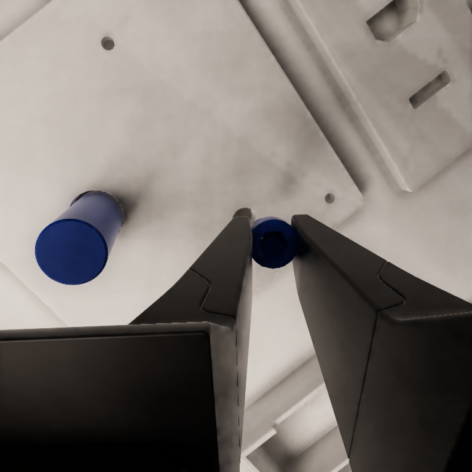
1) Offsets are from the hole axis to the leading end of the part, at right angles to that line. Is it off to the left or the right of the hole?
right
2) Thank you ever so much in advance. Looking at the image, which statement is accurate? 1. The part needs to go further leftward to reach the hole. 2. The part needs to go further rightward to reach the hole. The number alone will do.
1
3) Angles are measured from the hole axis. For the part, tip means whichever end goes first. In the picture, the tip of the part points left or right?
right
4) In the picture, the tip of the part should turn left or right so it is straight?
left
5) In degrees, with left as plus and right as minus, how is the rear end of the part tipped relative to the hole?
+9.1°
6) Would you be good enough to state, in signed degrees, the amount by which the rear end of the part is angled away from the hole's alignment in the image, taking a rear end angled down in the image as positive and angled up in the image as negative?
-6.4°
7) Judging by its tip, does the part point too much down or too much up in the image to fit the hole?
down
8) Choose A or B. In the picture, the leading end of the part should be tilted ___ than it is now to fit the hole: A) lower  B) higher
B
